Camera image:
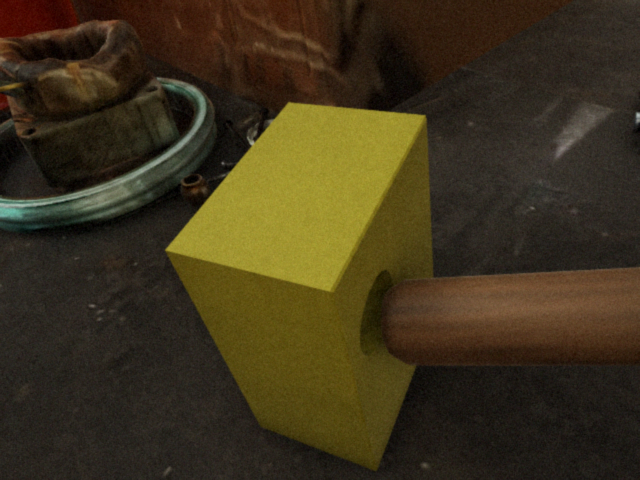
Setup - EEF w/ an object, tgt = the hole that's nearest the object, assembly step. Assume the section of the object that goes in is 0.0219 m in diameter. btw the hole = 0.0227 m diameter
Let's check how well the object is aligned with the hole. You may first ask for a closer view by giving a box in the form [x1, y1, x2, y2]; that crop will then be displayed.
[290, 130, 640, 480]
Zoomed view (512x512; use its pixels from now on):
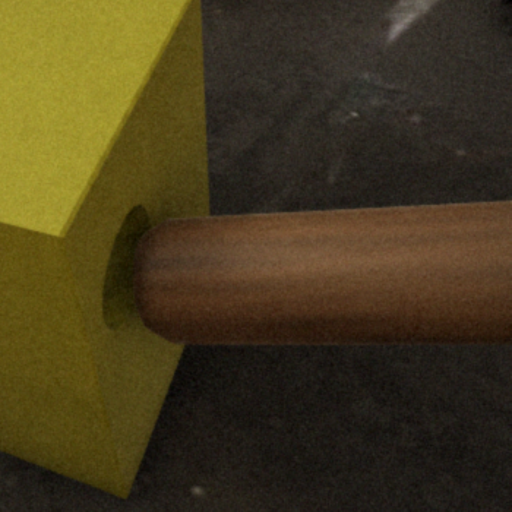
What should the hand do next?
Swing the object's back end 15° toward the bottom of the picture and 4° to the far side, pivoting on its leading end. Shift the object 1.5 mm toward the top of the picture and 3.0 mm to the near side. Then push it straight in.
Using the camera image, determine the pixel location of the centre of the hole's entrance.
(127, 267)
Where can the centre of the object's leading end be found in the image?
(146, 281)
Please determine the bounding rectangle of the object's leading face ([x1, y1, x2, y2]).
[129, 229, 162, 333]
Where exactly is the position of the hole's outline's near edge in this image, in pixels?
(108, 261)
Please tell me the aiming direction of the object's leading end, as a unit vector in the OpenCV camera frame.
[-0.90, 0.09, 0.43]
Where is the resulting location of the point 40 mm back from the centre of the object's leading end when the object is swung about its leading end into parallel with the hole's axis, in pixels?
(384, 343)
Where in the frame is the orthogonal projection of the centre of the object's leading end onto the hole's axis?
(144, 271)
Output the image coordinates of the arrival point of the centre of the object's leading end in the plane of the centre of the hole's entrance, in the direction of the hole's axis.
(129, 276)
